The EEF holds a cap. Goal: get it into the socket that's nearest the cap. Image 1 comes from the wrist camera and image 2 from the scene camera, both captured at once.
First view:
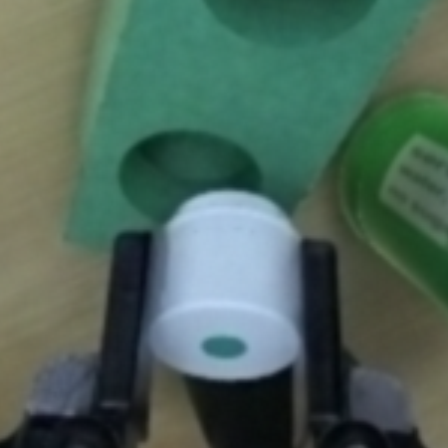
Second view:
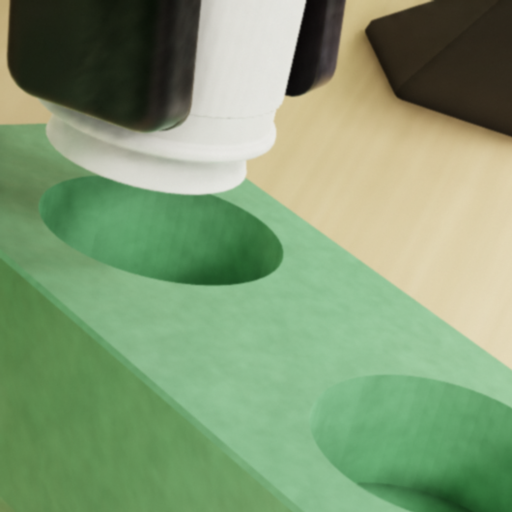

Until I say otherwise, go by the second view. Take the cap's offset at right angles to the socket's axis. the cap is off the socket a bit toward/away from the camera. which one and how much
toward, 9.3 mm
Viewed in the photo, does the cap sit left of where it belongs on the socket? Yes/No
Yes
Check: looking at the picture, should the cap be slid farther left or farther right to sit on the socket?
Farther right
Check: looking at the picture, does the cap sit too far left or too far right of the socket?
Too far left
